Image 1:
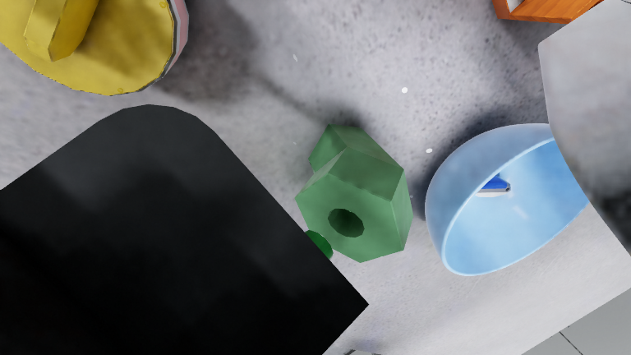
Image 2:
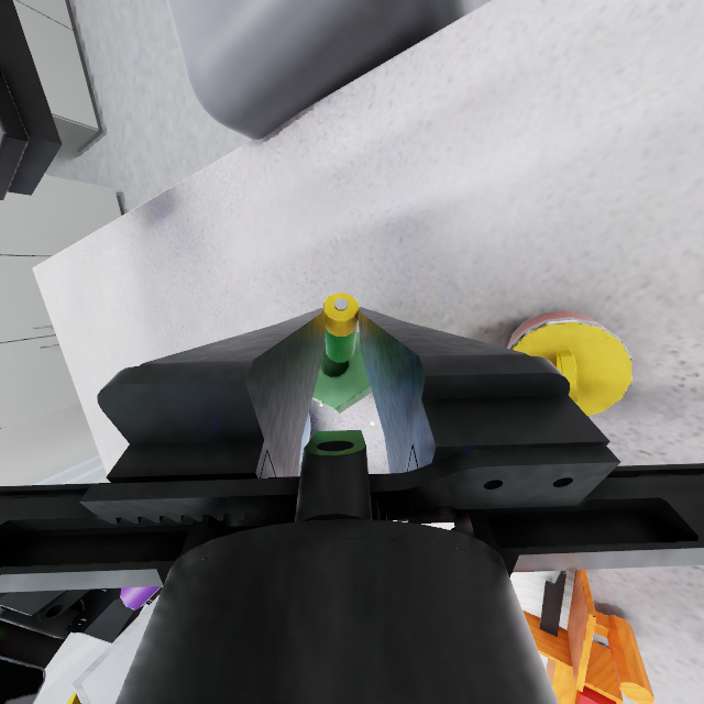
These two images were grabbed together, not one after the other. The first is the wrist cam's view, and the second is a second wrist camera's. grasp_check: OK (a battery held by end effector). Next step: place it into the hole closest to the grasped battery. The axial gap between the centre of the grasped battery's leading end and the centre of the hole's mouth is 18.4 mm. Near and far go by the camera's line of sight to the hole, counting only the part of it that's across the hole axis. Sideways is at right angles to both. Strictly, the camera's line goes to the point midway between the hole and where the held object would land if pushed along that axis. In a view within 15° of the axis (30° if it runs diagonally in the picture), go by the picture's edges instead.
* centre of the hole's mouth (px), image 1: [345, 223]
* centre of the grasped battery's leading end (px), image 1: [319, 242]
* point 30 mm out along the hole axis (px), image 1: [319, 271]
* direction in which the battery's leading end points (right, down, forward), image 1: [0.60, -0.53, 0.60]
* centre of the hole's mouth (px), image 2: [334, 362]
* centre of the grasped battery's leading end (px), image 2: [340, 350]
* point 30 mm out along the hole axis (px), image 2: [327, 347]
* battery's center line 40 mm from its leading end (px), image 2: [340, 311]
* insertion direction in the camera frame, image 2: [0.07, 0.32, 0.95]
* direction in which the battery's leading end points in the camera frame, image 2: [-0.05, 0.45, 0.89]
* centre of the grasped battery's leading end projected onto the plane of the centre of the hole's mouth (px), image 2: [343, 359]
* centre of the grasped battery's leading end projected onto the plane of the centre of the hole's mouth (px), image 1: [335, 216]

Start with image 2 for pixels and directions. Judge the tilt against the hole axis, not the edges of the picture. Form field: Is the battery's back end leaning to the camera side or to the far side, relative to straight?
The back end leans 6° to the far side.

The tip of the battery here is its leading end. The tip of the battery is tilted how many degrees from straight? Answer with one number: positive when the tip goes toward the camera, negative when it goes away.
+6°

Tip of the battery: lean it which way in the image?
Right

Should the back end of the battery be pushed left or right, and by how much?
Left, 9°

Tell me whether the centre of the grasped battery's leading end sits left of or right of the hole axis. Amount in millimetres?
right, 6.2 mm

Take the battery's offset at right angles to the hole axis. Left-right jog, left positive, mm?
6.2 mm

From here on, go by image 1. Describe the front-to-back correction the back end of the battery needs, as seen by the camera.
Leaning toward the camera

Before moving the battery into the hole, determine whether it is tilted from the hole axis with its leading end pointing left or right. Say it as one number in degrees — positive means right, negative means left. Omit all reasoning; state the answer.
+10

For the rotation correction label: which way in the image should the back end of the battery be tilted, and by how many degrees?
Right, 10°
